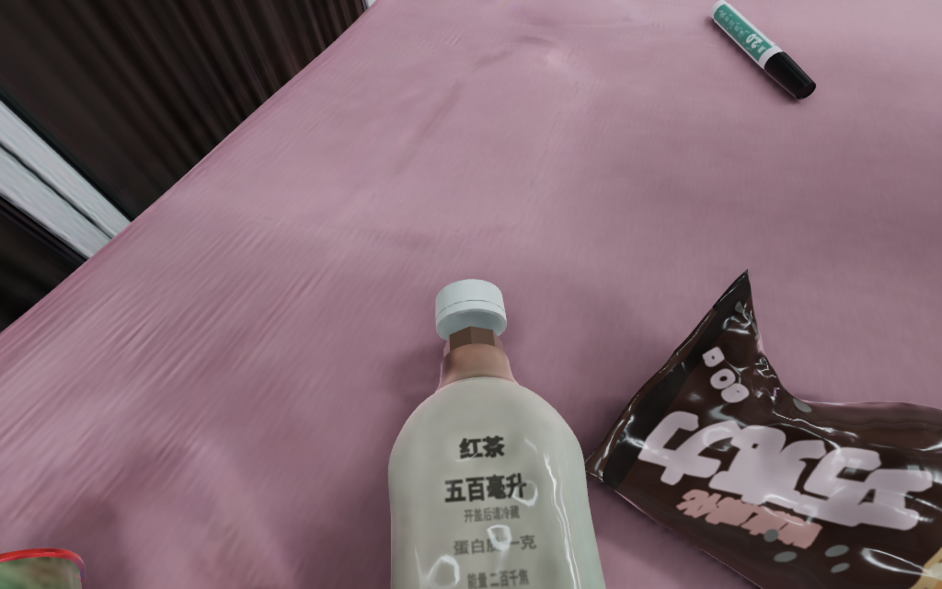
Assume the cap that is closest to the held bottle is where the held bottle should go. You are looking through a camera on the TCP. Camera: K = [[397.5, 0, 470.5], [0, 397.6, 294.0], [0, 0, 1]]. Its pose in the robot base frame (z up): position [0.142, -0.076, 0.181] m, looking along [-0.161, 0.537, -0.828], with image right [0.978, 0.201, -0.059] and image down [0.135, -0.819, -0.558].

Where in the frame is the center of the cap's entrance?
(471, 328)
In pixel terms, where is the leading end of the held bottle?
(473, 346)
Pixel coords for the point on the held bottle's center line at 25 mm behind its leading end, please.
(477, 395)
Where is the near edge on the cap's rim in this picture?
(470, 311)
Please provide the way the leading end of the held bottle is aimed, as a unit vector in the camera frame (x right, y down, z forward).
[-0.07, -0.66, 0.75]
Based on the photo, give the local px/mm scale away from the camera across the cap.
1.2
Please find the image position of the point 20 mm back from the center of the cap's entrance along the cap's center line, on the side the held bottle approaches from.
(475, 370)
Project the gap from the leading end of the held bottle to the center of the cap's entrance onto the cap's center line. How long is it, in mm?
7.1 mm
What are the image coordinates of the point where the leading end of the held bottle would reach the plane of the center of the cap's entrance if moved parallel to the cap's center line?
(471, 332)
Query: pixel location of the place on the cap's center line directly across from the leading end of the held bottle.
(472, 342)
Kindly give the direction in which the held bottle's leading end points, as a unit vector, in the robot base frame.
[-0.27, 0.93, -0.25]
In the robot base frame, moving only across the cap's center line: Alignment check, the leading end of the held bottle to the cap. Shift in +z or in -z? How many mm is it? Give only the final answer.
+z, 3.7 mm
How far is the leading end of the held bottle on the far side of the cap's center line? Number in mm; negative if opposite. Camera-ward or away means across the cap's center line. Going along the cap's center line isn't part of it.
3.7
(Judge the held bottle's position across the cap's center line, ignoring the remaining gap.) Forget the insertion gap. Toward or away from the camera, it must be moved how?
Toward the camera
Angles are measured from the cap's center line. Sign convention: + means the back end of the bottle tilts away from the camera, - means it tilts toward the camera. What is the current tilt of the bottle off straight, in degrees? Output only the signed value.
-14
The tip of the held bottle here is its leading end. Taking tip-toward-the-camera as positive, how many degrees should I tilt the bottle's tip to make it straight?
14 degrees
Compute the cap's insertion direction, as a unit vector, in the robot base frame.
[-0.28, 0.96, -0.01]
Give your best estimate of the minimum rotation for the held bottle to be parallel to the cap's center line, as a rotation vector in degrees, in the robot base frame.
[13, 4, 0]
